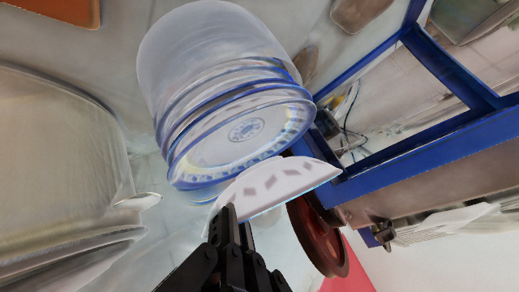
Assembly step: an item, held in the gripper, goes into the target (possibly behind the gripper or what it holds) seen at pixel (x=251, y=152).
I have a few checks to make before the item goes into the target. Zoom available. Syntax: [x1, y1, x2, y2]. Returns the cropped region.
[60, 10, 340, 290]
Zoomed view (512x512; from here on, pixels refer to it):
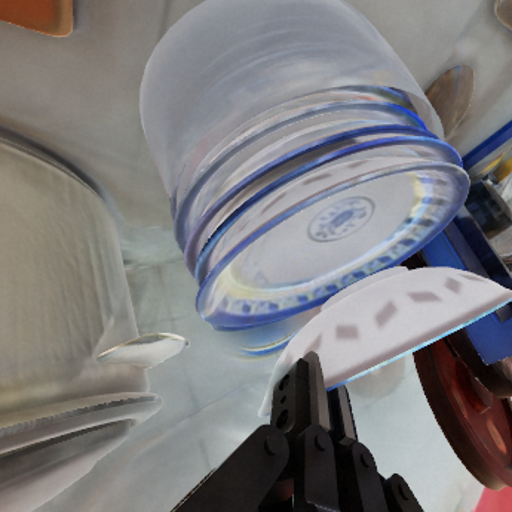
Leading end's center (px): [364, 289]
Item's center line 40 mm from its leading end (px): [388, 340]
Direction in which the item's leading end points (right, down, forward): [-0.42, -0.85, 0.32]
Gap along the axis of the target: 16.0 mm
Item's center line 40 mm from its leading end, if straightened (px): [389, 339]
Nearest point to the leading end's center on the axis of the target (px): [361, 281]
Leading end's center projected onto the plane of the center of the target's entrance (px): [355, 271]
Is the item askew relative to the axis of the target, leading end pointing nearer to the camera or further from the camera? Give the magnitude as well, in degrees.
Further, 1°
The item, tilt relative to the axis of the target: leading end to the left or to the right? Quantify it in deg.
Right, 1°
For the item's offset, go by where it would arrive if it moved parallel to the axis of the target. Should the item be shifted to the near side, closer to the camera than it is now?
Yes
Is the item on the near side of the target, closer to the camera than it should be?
No
